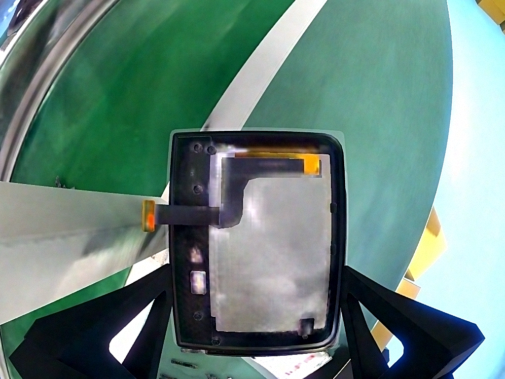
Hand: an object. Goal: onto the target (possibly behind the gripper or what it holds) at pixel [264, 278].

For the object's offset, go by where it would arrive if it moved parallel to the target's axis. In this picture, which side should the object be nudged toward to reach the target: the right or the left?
It should be nudged toward the right.
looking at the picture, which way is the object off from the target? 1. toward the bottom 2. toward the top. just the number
2
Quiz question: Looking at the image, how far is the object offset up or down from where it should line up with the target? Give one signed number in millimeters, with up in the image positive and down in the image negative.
+20.7 mm
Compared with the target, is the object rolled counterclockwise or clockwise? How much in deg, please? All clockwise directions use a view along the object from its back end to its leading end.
1 degree clockwise
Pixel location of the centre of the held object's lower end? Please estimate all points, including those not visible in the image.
[257, 248]
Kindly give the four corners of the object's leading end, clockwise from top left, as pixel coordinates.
[170, 129], [343, 131], [337, 344], [174, 344]
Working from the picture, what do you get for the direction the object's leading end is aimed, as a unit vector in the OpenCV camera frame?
[0.00, 0.09, 1.00]
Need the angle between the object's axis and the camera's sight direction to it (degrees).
10
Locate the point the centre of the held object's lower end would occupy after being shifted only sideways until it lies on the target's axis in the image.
[265, 285]
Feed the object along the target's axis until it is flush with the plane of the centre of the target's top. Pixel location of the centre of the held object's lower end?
[257, 244]
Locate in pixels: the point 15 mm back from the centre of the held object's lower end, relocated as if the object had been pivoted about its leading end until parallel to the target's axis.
[257, 254]
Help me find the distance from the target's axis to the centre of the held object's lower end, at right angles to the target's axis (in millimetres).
21.1
